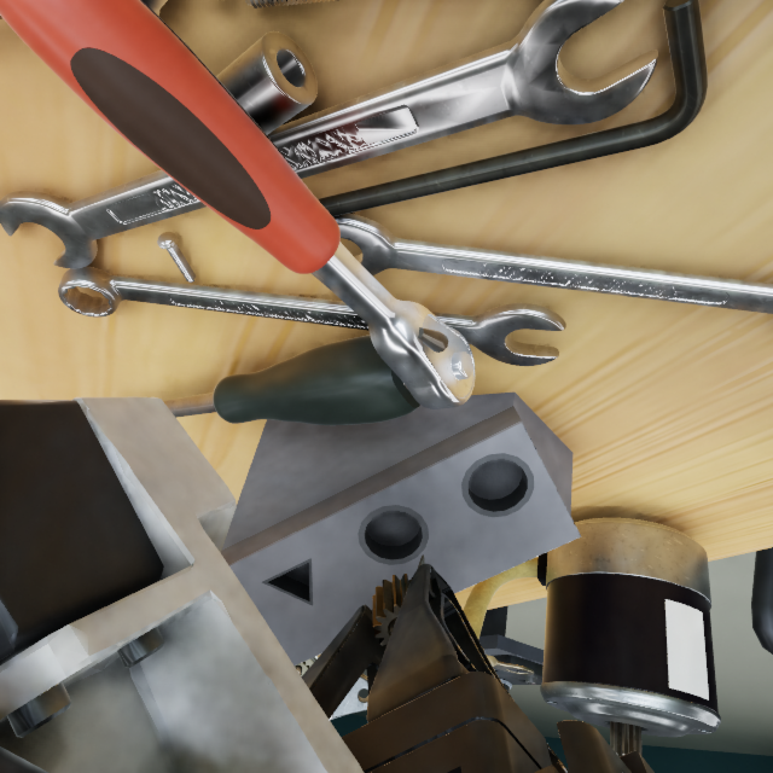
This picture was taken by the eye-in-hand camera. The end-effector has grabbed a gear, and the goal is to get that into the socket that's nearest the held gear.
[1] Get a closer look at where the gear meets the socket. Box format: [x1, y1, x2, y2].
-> [300, 440, 510, 650]
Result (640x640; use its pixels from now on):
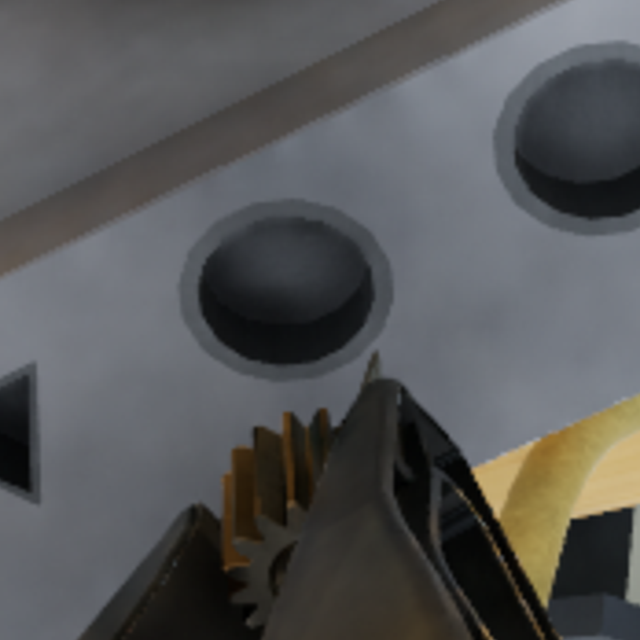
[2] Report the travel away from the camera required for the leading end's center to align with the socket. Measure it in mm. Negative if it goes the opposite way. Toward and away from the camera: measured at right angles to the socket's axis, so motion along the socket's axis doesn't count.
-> -2.8
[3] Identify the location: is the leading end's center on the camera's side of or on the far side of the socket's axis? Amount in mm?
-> Far side, 2.8 mm
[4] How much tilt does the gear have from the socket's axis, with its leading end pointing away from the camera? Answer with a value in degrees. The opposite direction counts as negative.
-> -1
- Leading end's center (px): (313, 480)
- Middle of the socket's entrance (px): (286, 292)
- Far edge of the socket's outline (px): (290, 365)
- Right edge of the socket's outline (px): (374, 287)
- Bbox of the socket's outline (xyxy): [197, 216, 373, 365]
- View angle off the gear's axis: 42 degrees
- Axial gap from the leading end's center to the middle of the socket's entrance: 28.5 mm
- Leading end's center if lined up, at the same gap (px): (294, 459)
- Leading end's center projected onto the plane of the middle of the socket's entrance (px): (303, 311)
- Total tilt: 1 degree
